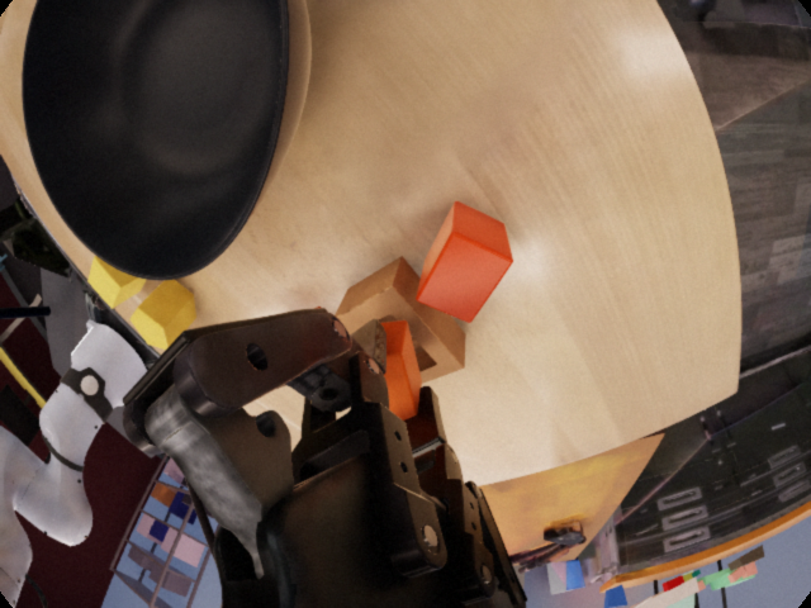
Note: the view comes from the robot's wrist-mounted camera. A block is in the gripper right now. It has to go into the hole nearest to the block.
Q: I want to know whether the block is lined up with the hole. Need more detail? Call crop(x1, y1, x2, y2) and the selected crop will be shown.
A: crop(330, 250, 510, 430)
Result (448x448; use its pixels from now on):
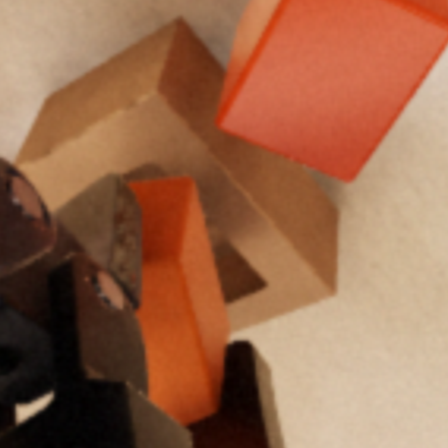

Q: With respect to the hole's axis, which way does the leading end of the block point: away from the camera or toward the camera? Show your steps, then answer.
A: If it were straight, the block would be seen about 47° from end-on
It's seen about 36° from end-on
Its rear end leans 47 - 36 = 11° toward the camera, so its leading end points away from the camera
Answer: Away

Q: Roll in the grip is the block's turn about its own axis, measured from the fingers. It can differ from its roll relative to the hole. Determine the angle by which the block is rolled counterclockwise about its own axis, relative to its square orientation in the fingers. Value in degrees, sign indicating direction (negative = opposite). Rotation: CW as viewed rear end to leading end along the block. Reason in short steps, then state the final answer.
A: Across its leading end, its midline runs from [117, 266] to [214, 254]
Square in the fingers, that would run from [125, 280] to [207, 240]
So it's rolled about 21° clockwise
Answer: -21

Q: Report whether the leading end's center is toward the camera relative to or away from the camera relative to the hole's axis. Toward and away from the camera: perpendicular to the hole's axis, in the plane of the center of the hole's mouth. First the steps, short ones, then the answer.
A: Leading end at [165, 260], hole at [170, 246]
Gap along the axis ≈ 12.3 mm
Pushed straight in, it lands at [175, 218]
Its miss has a component of 28.9 px toward the camera
Scale that way ≈ 3.4 px/mm
Offset = 28.9 / 3.4 = 8.5 mm
Answer: Toward

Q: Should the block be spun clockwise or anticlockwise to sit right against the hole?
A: anticlockwise

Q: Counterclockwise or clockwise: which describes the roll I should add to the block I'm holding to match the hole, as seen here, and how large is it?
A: Counterclockwise, 24°.

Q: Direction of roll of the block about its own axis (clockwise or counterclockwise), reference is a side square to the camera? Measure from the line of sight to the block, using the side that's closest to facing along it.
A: Counterclockwise

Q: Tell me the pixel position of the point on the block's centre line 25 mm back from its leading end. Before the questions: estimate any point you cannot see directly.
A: [147, 344]

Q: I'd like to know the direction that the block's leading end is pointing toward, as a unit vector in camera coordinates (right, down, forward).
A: [0.10, -0.44, 0.89]
